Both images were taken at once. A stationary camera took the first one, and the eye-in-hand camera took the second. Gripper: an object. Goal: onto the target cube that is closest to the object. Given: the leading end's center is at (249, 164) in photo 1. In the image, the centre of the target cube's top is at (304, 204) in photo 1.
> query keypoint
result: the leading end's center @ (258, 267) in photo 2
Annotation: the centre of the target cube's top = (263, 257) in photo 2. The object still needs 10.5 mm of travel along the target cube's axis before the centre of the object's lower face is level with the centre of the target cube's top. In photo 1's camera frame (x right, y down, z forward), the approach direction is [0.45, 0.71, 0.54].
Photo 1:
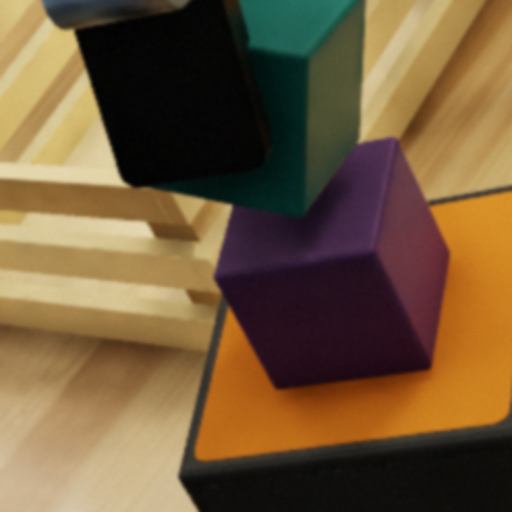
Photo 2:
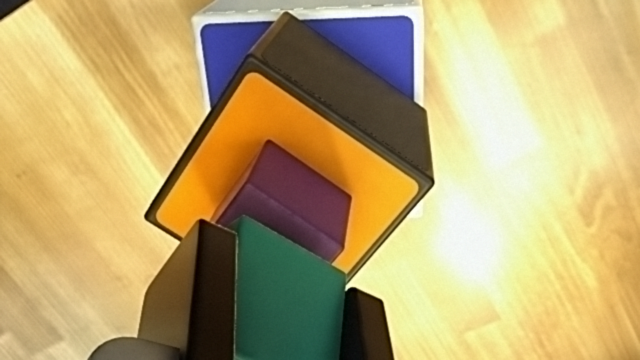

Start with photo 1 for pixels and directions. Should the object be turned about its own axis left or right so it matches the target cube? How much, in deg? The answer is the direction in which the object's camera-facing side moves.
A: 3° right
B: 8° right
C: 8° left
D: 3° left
B
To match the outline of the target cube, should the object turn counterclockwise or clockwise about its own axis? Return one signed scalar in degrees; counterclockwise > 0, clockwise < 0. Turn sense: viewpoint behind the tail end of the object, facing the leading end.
8
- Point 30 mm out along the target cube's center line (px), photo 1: (226, 50)
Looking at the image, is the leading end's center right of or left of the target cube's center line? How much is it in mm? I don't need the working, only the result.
4 mm left
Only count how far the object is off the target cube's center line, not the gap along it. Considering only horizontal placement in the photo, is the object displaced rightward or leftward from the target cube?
It's displaced leftward.
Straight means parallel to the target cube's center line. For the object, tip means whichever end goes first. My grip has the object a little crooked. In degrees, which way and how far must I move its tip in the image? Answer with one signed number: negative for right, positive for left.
-24°
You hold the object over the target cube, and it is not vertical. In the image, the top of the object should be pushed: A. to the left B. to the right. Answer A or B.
A
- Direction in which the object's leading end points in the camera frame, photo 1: [0.06, 0.86, 0.50]
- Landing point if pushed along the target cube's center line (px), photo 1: (276, 216)
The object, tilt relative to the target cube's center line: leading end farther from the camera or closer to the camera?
Closer
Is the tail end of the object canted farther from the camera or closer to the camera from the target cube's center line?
Farther
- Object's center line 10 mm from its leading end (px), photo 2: (249, 313)
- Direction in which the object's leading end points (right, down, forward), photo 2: [0.10, -0.76, 0.64]
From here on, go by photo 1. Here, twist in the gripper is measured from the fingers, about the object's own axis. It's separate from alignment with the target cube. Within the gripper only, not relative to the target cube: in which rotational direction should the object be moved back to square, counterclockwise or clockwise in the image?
Counterclockwise
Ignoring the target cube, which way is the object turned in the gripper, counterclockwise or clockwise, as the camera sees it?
It's turned clockwise in the gripper.
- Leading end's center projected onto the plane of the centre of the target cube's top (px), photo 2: (268, 239)
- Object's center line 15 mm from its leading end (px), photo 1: (251, 71)
